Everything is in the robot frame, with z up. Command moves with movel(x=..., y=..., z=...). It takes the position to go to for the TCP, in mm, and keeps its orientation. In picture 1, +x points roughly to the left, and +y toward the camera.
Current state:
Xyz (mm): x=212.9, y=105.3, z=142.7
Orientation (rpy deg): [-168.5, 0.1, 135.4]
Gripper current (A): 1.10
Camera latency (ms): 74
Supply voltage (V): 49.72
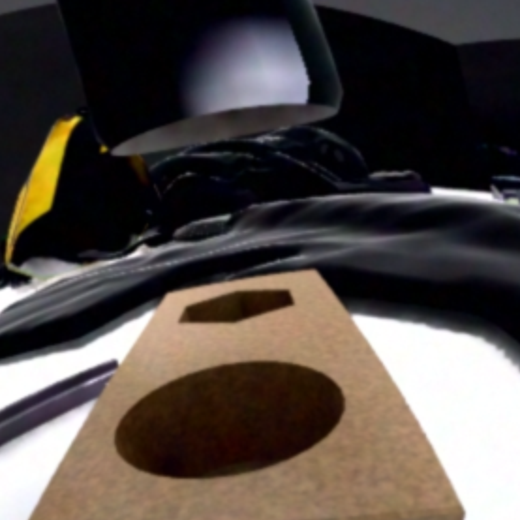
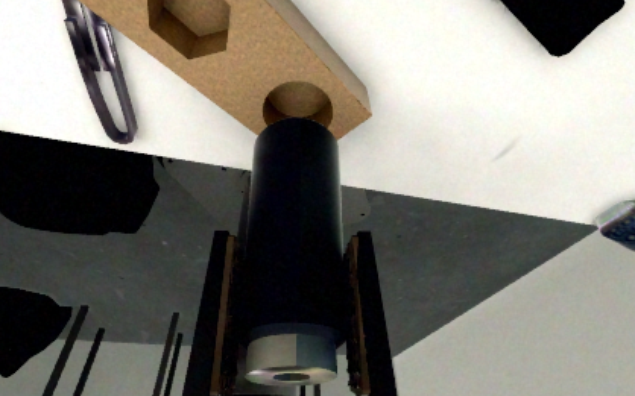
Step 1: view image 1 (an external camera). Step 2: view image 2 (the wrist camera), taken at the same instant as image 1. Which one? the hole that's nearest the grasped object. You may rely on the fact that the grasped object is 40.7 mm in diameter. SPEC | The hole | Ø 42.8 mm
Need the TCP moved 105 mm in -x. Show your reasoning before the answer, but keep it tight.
Now at x=212.9, y=105.3, z=142.7
Move by x=-105.0, y=0.0, z=0.0
x: 212.9 - 105.0 = 107.9
y: 105.3 + 0.0 = 105.3
z: 142.7 + 0.0 = 142.7
So: movel(x=107.9, y=105.3, z=142.7)
